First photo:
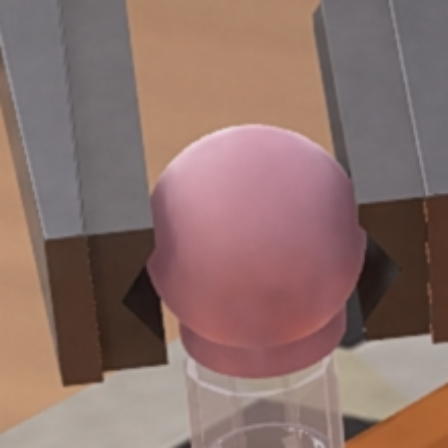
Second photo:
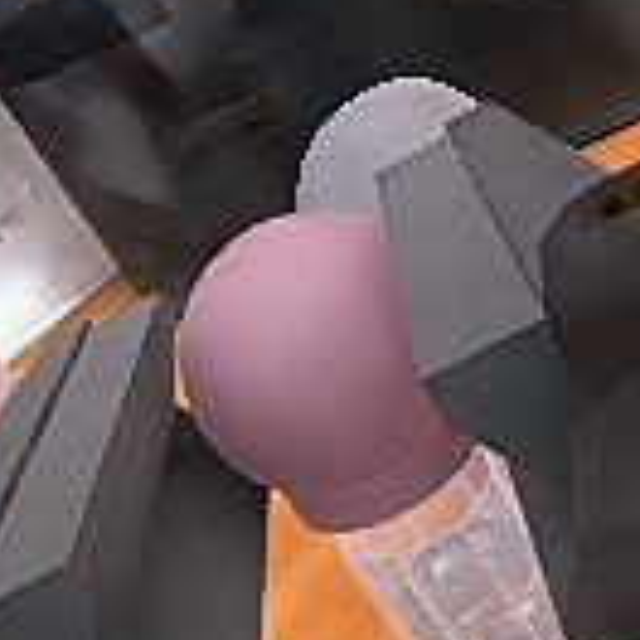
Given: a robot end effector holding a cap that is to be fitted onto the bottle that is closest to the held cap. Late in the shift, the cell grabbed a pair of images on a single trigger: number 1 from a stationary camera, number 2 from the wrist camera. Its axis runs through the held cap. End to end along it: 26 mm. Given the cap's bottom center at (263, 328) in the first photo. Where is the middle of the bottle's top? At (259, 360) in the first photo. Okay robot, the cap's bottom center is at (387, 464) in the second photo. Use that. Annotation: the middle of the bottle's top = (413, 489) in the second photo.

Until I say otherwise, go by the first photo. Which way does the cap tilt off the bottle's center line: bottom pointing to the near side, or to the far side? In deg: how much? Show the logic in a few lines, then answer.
If it were straight, the cap would be seen about 61° from end-on
It's seen about 53° from end-on
Its rear end leans 61 - 53 = 8° to the near side, so its bottom points to the far side
Answer: 8° to the far side
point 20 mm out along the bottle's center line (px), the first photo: (244, 206)
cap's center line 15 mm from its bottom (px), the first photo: (253, 223)
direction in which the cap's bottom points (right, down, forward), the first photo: [0.07, 0.77, 0.63]
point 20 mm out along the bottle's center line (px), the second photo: (314, 335)
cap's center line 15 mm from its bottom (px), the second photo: (310, 336)
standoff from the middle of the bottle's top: 4.0 mm
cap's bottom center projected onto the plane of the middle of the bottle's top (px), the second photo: (406, 493)
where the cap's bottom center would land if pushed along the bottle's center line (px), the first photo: (266, 358)
